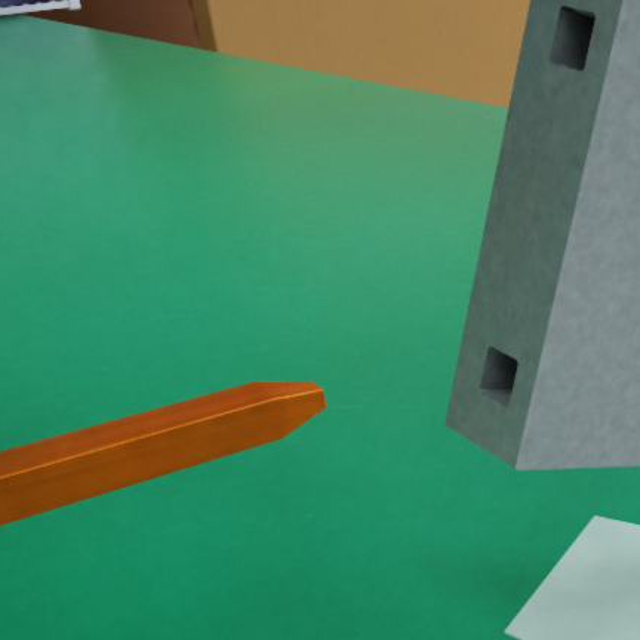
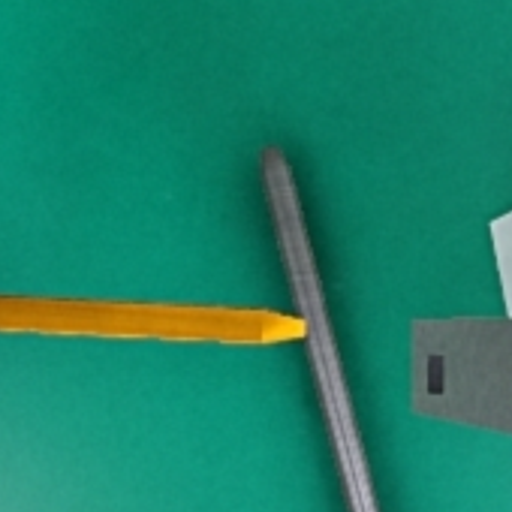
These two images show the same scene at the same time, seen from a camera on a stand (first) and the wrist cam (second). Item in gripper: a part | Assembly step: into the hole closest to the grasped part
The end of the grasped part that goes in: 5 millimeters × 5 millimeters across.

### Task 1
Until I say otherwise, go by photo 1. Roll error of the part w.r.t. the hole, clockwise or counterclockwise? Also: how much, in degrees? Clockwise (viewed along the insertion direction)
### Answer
0°
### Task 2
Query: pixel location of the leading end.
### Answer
[321, 394]
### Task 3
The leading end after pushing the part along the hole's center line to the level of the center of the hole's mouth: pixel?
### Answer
[456, 398]
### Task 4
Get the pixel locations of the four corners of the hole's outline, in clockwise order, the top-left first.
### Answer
[488, 345], [518, 361], [508, 408], [479, 391]
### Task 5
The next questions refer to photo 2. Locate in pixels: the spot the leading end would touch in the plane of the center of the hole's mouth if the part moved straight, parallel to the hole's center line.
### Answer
[422, 327]
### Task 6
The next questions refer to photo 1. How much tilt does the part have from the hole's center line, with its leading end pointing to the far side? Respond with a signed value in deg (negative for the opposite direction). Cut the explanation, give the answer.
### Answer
-9
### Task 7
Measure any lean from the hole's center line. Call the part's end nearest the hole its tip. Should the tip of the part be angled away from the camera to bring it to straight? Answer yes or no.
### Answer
yes
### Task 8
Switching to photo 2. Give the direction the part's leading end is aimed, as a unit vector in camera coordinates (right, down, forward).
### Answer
[1.00, 0.05, 0.06]
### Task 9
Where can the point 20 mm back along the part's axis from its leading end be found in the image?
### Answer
[165, 320]
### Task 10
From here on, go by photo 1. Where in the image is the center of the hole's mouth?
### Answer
[498, 376]
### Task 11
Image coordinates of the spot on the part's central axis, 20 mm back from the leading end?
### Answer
[132, 449]
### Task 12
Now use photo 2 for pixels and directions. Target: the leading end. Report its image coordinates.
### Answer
[306, 327]
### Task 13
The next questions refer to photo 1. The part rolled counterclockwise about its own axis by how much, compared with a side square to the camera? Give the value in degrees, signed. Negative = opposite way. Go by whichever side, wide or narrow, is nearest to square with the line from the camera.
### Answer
-27
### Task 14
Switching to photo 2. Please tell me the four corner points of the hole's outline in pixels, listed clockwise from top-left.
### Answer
[428, 354], [444, 355], [443, 395], [427, 393]
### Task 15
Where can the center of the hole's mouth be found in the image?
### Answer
[435, 374]
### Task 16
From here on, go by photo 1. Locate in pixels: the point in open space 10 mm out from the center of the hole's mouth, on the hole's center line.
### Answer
[426, 373]
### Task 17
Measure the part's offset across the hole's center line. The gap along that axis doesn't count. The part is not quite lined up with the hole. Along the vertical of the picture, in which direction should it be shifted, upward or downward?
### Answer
Upward
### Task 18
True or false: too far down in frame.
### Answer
True
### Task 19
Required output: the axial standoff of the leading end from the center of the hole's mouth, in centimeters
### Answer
1.81
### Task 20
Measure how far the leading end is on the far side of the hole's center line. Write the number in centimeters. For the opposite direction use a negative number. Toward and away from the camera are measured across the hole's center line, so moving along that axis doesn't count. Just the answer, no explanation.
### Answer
0.81
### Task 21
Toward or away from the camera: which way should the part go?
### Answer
Toward the camera
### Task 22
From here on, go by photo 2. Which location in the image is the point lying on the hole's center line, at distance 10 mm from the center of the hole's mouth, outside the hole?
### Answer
[371, 376]
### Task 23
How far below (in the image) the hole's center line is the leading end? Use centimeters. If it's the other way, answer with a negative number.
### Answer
-0.70
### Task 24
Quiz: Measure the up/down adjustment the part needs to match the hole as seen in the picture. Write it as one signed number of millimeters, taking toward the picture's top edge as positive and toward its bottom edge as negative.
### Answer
-7.0 mm
